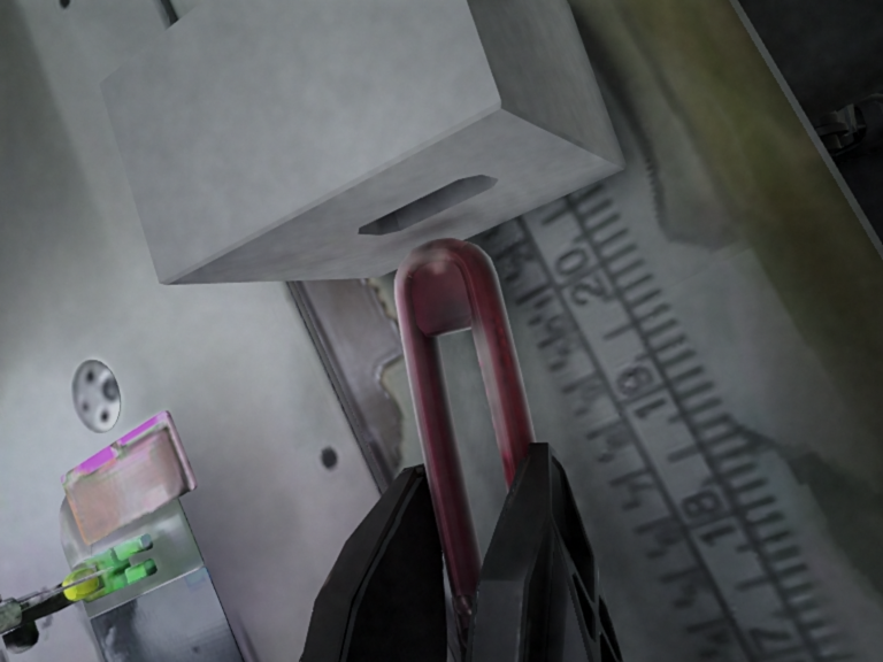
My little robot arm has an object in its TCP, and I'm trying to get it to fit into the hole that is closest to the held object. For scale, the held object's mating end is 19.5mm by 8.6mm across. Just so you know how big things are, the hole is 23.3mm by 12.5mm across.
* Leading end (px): [436, 241]
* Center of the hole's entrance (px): [426, 207]
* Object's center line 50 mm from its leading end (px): [491, 517]
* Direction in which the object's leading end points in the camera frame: [-0.19, -0.98, 0.07]
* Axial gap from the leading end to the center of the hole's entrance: 2.5 mm
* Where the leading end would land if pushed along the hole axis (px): [432, 228]
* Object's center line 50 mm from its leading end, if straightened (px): [525, 508]

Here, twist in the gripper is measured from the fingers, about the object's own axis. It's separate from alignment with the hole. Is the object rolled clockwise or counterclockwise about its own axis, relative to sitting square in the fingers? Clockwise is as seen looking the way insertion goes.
Clockwise

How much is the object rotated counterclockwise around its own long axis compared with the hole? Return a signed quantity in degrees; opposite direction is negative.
-5

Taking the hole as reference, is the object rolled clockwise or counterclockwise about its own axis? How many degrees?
Clockwise, 5 deg

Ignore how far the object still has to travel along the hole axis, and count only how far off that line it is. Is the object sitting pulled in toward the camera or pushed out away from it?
Pushed out away from the camera, 16.3 mm.

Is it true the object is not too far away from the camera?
No

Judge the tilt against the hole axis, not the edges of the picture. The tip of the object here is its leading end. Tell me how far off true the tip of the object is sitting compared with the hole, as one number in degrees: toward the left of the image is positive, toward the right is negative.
-7°
